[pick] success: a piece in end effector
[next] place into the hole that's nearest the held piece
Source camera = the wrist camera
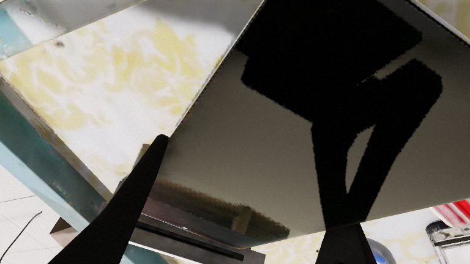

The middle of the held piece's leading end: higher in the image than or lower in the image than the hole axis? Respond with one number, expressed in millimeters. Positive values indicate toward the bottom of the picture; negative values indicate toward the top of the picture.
-6.4

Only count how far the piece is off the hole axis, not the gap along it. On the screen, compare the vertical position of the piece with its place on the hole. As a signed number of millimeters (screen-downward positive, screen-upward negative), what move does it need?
+6.4 mm

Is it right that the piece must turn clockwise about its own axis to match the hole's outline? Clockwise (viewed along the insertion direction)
No

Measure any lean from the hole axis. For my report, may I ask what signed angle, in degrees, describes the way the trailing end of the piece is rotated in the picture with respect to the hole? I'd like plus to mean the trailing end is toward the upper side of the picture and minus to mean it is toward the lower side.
+4.4°

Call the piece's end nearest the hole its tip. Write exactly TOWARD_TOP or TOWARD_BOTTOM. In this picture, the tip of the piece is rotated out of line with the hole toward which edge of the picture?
TOWARD_BOTTOM
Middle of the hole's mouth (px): (186, 240)
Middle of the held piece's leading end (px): (183, 227)
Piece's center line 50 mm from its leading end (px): (217, 210)
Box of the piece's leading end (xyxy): [131, 206, 230, 247]
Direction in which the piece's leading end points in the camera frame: [-0.44, 0.40, 0.80]
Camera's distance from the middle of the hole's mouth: 20.0 cm

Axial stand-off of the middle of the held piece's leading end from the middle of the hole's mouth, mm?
Can't tell exactly from nearly end-on: probably 0 to 18 mm. A side view would settle it.
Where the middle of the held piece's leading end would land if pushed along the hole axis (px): (181, 228)
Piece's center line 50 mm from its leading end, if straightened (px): (201, 218)
